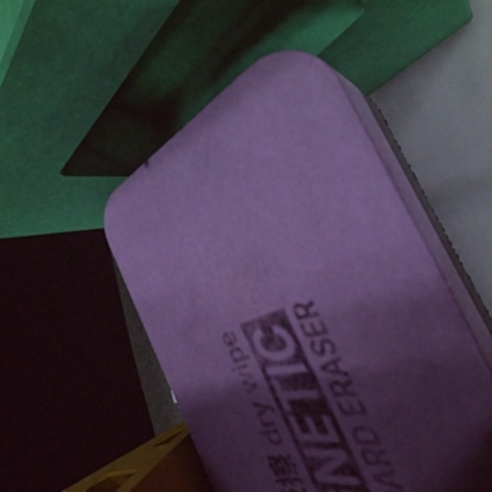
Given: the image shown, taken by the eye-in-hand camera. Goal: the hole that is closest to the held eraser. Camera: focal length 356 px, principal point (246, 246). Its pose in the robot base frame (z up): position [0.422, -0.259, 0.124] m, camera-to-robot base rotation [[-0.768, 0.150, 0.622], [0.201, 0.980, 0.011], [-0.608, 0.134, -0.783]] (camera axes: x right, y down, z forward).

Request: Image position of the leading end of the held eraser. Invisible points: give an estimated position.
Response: (220, 136)

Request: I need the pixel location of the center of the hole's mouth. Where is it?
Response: (202, 98)

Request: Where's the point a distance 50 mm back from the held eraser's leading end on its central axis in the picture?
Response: (340, 386)

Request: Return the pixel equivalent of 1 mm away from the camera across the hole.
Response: 3.2

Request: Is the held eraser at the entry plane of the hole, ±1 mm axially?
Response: no

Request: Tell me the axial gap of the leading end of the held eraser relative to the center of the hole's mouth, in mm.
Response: 6 mm

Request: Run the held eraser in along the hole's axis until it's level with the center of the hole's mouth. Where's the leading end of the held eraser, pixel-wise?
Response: (208, 110)

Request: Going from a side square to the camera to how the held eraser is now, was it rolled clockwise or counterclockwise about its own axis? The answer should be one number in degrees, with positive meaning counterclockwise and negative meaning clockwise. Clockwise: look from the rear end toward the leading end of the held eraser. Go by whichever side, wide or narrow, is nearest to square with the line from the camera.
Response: 28

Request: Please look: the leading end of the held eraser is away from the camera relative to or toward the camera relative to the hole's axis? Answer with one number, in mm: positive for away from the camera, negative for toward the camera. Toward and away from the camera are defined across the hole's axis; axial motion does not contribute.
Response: 4

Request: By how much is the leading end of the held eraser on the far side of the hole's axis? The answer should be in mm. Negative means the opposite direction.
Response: 4

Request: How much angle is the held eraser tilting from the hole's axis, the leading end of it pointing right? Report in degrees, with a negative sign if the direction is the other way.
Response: -1

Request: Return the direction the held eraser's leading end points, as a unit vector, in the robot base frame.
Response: [0.25, -0.97, 0.06]

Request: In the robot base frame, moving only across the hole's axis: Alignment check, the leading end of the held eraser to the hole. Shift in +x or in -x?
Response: -x

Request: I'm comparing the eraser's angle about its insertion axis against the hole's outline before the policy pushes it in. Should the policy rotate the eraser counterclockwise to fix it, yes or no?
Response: Yes.

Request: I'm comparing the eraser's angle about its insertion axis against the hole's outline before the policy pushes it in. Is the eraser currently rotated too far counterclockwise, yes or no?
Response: No.

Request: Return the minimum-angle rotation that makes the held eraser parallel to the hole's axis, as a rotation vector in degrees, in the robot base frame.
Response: [3, 1, 1]
